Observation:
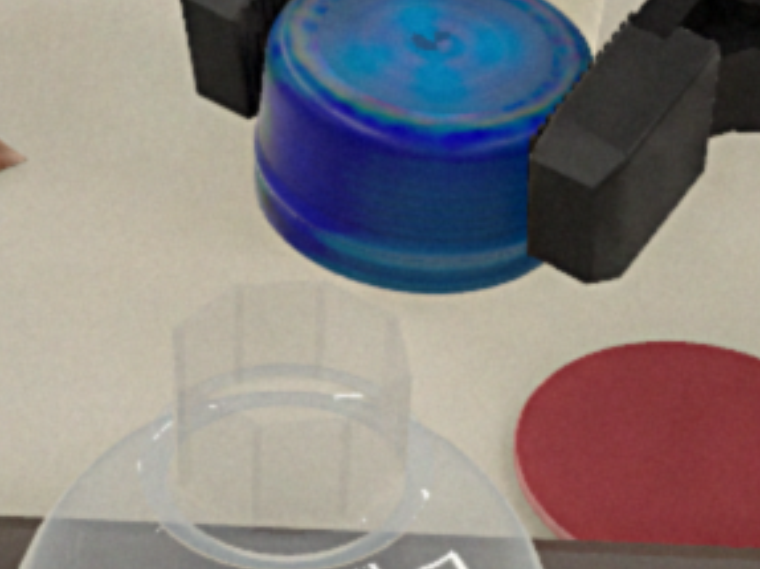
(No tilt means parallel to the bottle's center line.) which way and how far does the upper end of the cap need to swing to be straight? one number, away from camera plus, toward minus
+2.9°
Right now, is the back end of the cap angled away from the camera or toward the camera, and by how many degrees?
Toward the camera, 2.9 degrees
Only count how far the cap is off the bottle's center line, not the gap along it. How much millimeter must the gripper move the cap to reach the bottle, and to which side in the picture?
11.8 mm to the left
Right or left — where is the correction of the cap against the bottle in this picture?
Left
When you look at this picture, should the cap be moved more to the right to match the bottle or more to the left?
left
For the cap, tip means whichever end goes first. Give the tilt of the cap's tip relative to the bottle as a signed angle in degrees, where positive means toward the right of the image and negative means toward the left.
-2.9°
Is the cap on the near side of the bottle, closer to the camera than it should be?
Yes
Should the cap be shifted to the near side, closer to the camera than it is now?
No
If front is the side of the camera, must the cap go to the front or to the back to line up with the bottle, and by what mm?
To the back, 5.3 mm.
